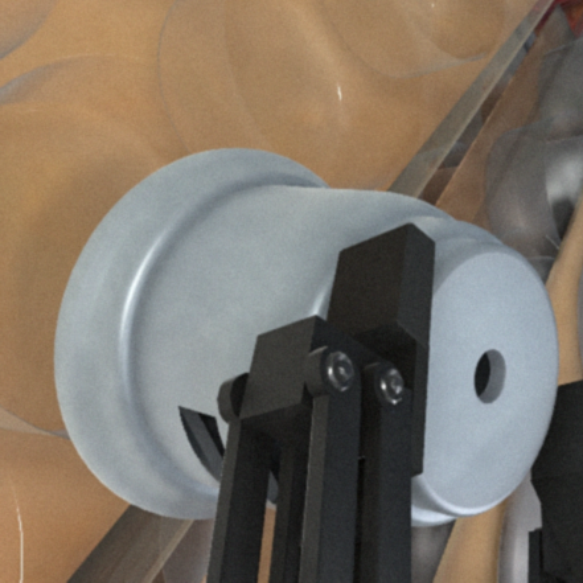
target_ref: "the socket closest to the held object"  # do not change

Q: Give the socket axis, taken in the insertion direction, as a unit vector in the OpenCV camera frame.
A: [-0.78, 0.21, 0.59]
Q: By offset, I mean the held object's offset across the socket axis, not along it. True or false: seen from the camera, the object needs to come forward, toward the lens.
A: True
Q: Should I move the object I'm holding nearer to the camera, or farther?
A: I should move it nearer.
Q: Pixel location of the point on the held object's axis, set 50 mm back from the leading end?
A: [370, 352]
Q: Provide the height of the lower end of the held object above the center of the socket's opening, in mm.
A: 17.1 mm
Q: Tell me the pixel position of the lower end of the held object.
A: [236, 325]
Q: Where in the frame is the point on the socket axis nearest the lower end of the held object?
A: [181, 229]
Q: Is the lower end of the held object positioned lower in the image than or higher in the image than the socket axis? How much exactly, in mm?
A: lower, 26.4 mm
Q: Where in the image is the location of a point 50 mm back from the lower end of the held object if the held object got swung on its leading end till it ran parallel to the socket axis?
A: [380, 308]
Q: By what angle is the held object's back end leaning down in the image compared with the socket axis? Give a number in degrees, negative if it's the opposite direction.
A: 9.6
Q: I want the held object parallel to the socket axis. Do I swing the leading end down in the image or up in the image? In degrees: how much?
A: down, 9.6°
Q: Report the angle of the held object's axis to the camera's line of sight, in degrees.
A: 34.9°
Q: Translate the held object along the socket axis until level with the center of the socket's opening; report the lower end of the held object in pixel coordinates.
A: [196, 330]
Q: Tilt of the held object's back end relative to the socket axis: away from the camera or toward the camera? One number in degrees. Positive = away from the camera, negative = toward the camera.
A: -5.5
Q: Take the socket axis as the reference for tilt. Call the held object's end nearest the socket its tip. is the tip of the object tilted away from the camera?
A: yes
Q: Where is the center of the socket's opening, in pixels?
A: [143, 239]
